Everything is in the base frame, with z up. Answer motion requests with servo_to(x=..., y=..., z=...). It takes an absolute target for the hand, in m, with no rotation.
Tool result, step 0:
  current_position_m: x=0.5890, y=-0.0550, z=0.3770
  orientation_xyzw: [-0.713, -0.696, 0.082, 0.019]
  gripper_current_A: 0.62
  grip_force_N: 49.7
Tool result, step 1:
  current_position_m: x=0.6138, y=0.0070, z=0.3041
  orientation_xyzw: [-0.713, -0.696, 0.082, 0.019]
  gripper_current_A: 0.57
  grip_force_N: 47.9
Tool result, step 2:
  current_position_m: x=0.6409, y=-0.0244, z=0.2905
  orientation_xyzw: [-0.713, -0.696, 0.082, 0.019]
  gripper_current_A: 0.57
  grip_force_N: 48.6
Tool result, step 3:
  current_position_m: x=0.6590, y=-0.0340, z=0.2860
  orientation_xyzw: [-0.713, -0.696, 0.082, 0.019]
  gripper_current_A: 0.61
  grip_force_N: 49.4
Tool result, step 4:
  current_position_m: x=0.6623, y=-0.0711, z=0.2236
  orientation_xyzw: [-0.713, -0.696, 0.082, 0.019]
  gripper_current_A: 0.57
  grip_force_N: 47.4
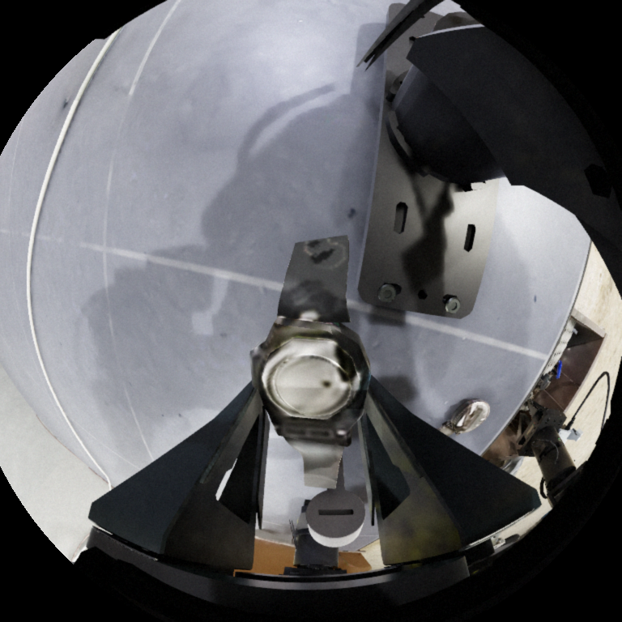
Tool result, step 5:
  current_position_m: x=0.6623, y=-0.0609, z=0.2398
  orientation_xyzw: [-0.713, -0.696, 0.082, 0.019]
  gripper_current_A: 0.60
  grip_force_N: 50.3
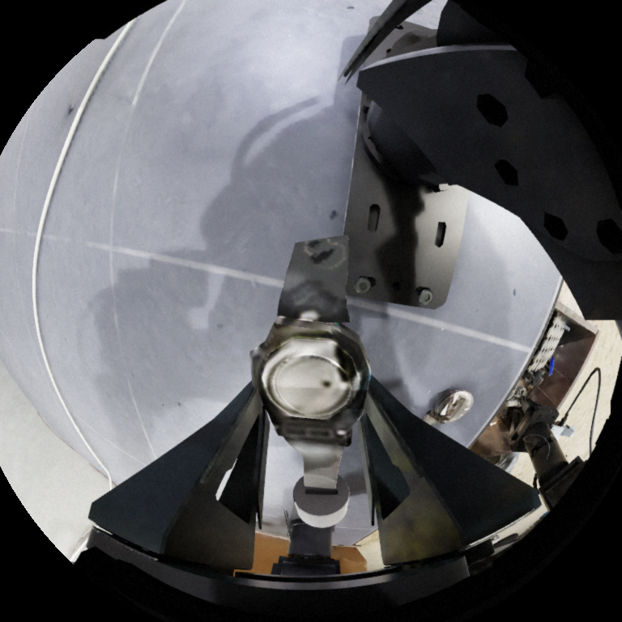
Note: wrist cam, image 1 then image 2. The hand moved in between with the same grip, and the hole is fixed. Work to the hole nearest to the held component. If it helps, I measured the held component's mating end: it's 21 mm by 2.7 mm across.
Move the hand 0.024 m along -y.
servo_to(x=0.6623, y=-0.0849, z=0.2398)

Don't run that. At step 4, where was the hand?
x=0.6623, y=-0.0711, z=0.2236

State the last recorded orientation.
[-0.713, -0.696, 0.082, 0.019]
